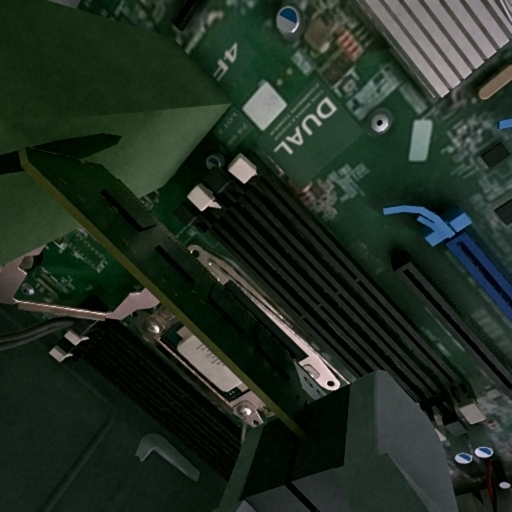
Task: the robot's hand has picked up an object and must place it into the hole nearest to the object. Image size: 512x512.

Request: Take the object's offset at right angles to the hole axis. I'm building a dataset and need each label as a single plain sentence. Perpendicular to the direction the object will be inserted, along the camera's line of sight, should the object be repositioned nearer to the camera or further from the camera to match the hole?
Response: It should be repositioned further from the camera.
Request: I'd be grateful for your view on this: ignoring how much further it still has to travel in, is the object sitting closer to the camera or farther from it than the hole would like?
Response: closer
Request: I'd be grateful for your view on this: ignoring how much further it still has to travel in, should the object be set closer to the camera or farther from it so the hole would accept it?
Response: farther
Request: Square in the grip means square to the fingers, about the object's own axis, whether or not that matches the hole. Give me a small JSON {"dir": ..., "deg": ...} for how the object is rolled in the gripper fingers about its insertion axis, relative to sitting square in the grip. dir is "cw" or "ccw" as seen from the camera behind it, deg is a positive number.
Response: {"dir": "cw", "deg": 23.6}
